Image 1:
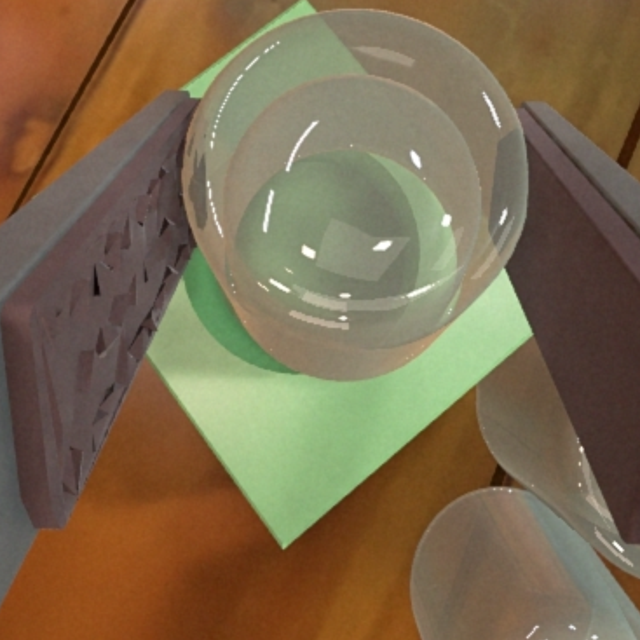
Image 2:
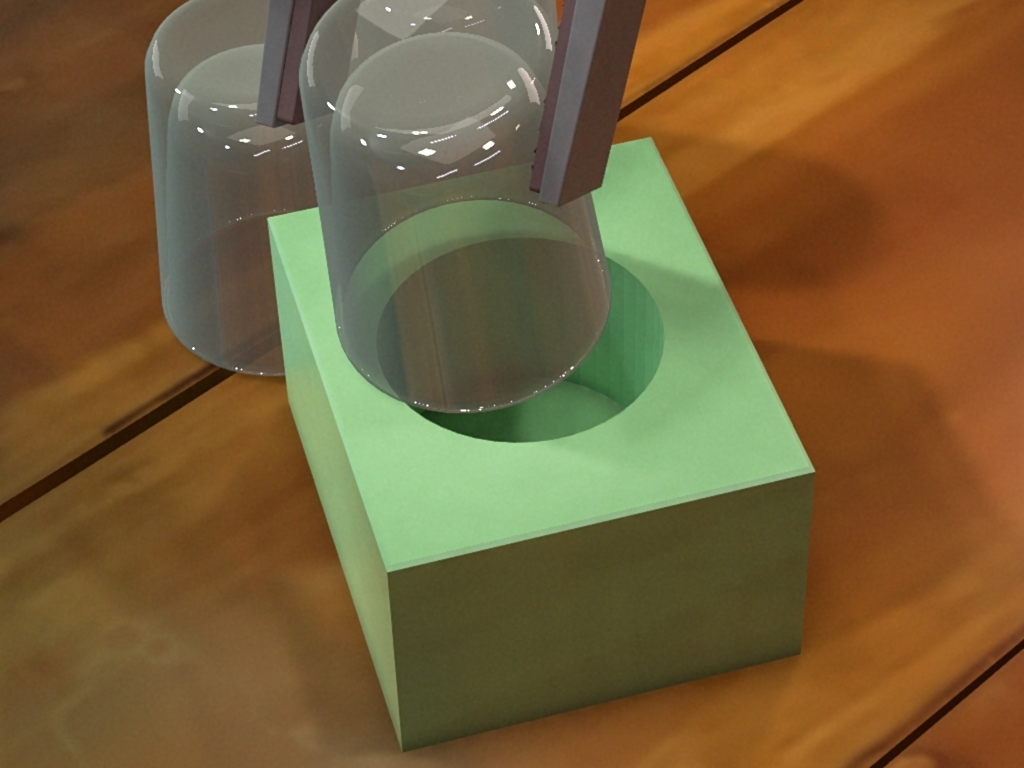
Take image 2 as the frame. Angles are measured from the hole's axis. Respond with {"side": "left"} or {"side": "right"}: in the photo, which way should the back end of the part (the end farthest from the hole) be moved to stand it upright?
{"side": "right"}
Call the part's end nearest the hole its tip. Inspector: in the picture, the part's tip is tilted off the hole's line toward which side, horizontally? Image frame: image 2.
Right
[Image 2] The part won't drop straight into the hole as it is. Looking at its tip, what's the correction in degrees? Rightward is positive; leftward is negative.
-5°
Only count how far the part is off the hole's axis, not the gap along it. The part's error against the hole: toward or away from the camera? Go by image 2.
Away
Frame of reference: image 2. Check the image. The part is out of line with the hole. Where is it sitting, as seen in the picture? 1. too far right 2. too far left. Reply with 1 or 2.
2
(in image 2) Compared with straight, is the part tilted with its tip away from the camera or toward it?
It's tilted with its tip away from the camera.
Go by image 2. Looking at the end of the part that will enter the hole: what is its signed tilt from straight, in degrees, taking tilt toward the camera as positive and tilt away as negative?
-7°
